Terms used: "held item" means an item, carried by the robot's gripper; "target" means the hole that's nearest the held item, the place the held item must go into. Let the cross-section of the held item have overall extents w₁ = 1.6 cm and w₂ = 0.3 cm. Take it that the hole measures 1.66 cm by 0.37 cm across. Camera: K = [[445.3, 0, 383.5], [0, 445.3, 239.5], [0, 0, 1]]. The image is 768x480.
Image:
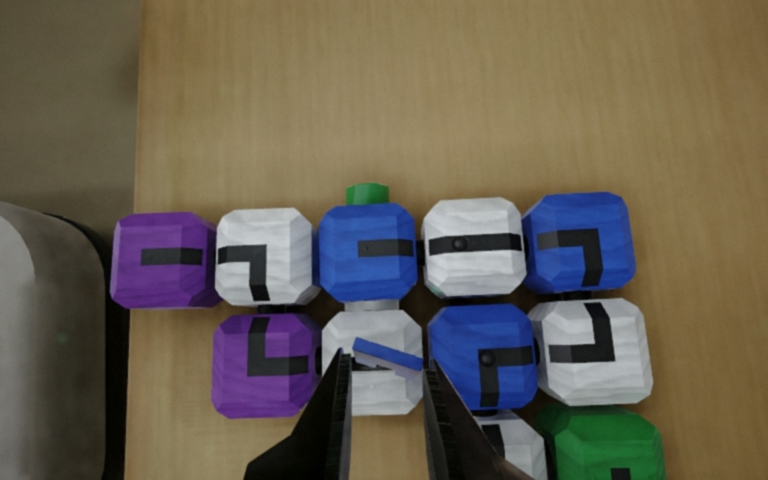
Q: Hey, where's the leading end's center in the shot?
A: [386, 367]
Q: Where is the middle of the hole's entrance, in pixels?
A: [371, 363]
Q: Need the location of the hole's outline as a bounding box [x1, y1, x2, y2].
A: [340, 355, 401, 371]
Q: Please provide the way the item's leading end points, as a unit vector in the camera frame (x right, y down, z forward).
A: [-0.01, 0.40, 0.92]
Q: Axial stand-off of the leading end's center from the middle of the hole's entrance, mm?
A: Unclear when looking along the axis: roughly 0 to 7 mm. A look from the side would settle it.
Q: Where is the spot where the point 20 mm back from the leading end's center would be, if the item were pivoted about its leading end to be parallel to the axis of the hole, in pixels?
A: [383, 377]
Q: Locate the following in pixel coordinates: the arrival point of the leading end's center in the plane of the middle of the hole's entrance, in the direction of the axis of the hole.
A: [386, 365]
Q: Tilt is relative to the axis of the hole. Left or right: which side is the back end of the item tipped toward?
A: Right
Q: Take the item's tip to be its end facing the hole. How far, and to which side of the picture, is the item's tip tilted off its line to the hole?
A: 2° to the left
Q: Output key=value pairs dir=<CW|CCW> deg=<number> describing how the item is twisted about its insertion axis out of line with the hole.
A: dir=CW deg=19
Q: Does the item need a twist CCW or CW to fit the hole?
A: It needs a 19° twist CCW.
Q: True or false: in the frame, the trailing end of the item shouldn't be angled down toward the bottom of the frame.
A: False
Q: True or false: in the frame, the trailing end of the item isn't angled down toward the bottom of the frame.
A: True
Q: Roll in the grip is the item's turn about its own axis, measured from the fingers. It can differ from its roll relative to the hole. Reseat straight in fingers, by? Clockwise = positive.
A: -18°
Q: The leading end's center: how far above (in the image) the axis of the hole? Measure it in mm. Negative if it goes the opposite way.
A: -1
